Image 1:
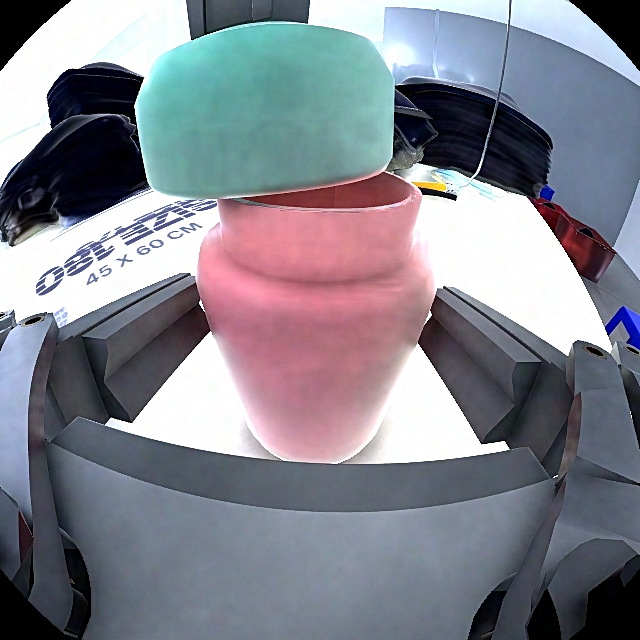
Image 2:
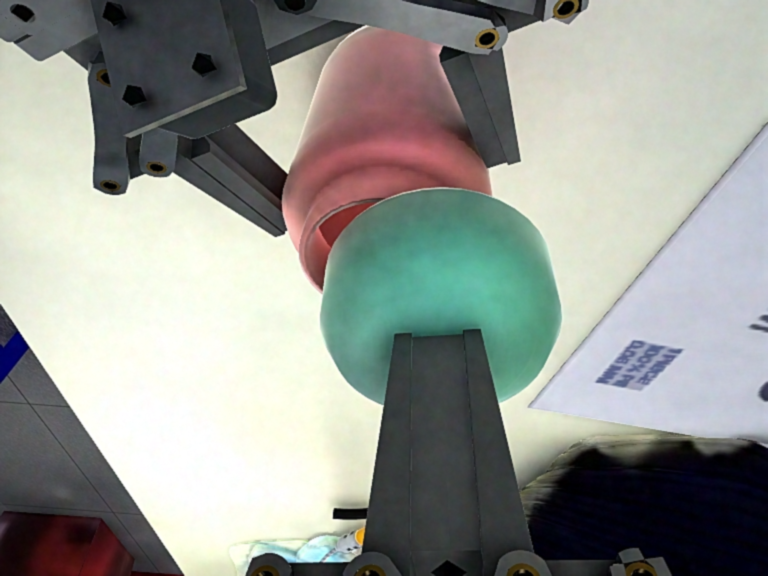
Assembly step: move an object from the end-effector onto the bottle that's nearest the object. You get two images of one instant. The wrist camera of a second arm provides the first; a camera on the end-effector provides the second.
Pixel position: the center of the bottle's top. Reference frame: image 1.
(318, 177)

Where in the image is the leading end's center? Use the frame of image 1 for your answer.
(267, 158)

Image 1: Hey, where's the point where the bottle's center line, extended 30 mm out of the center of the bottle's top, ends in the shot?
(322, 72)

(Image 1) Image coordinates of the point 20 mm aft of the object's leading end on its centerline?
(262, 96)

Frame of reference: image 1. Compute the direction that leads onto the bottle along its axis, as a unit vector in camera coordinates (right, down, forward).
[-0.03, 0.73, 0.68]

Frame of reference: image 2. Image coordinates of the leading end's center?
(436, 276)

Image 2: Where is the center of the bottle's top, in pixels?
(382, 261)

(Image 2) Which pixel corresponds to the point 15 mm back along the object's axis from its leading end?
(437, 306)

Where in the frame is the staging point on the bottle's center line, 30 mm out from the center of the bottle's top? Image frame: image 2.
(376, 329)

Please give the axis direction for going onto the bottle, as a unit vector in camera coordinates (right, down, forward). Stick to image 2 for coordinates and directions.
[0.06, -0.72, 0.70]

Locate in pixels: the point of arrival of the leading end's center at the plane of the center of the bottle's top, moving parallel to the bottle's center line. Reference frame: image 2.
(436, 268)

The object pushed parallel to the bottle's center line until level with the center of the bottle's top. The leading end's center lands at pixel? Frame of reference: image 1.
(267, 170)

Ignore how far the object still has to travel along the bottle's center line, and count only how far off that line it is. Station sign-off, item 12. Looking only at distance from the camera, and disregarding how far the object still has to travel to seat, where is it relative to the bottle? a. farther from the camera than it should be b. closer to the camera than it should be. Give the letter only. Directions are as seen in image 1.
a

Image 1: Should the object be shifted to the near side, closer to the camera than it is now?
Yes

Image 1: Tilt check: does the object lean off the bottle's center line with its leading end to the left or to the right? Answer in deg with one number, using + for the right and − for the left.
3

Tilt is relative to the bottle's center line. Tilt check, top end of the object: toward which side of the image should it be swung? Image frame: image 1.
Right

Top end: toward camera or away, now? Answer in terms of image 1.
toward

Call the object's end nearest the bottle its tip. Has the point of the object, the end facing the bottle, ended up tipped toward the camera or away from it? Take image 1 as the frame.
Away from it
